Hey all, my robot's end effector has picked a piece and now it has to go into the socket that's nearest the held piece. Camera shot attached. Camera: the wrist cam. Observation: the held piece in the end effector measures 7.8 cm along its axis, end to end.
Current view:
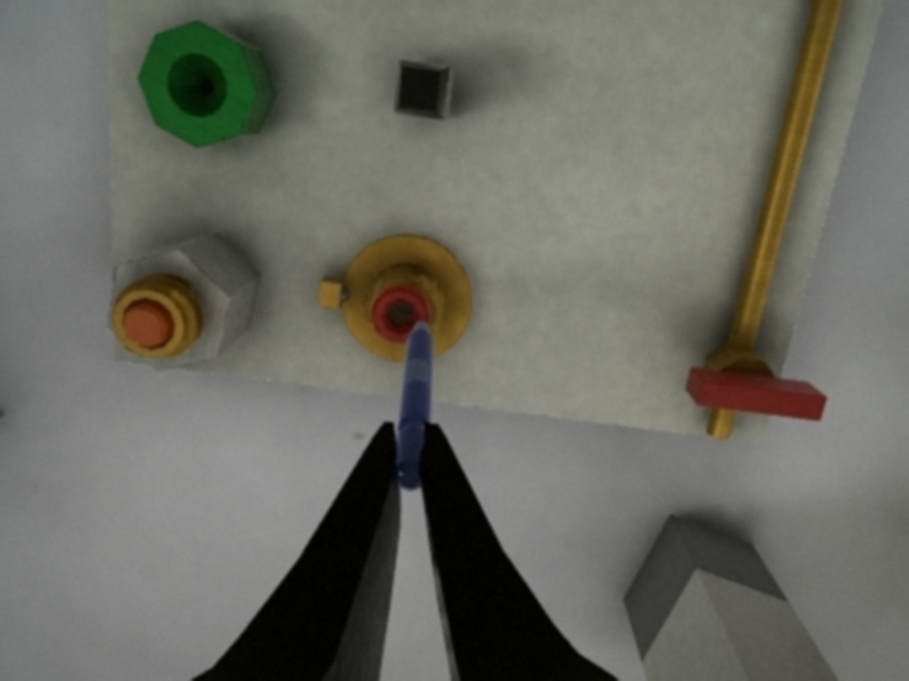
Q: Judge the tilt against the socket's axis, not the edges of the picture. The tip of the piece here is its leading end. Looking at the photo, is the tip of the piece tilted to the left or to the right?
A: To the left.
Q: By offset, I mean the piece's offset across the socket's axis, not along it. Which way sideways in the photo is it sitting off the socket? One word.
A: right
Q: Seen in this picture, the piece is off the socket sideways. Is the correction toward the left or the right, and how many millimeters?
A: Toward the left, 7.1 mm
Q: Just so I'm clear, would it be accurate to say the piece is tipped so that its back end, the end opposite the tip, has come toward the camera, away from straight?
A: No
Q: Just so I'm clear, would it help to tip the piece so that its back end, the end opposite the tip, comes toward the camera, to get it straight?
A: Yes
